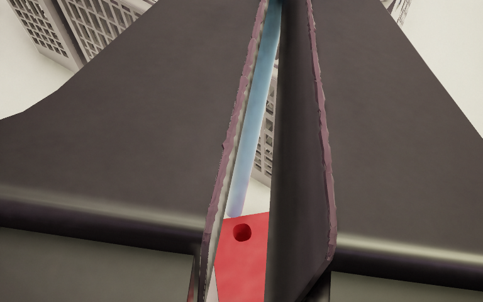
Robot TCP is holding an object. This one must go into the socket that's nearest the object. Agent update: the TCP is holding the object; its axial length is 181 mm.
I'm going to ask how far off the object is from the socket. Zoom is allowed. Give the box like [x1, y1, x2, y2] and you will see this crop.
[190, 160, 290, 260]
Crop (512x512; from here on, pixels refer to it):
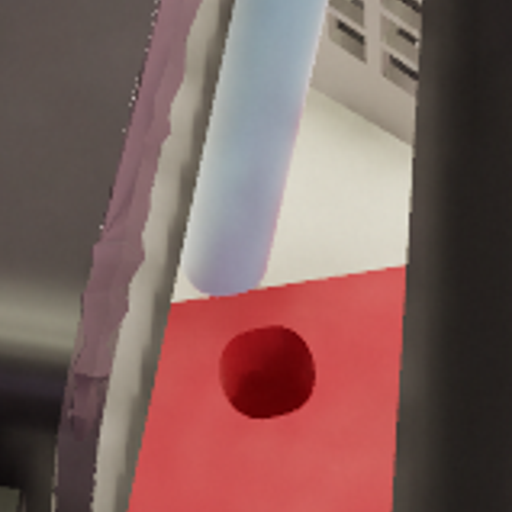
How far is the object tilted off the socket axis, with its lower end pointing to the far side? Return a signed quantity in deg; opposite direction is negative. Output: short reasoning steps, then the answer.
Lower end at (223, 259)
50 mm back along its center line: (267, 36)
If it were straight, that would be at (181, 2)
The difference has a component of 44.5 px to the near side
At about 12.77 px/mm, that's 44.5 / 12.77 = 3.5 mm
Its top leans asin(3.5 / 50) = 4° that way, so its lower end points to the far side
So: 4
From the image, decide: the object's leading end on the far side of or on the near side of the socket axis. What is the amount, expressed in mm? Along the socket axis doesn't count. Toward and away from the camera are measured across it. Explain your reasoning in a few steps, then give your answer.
Lower end at (223, 259), socket at (267, 372)
Gap along the axis ≈ 9.7 mm
Pushed straight in, it lands at (229, 298)
Its miss has a component of 78.2 px to the far side
Scale that way ≈ 10.62 px/mm
Offset = 78.2 / 10.62 = 7.4 mm
So: Far side, 7.4 mm
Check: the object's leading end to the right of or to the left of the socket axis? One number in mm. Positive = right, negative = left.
-2.3
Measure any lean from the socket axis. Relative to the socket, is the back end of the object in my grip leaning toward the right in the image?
Yes
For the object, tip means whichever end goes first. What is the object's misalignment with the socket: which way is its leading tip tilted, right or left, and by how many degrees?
Left, 6 degrees
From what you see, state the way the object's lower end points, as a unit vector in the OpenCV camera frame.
[-0.07, 0.42, 0.91]
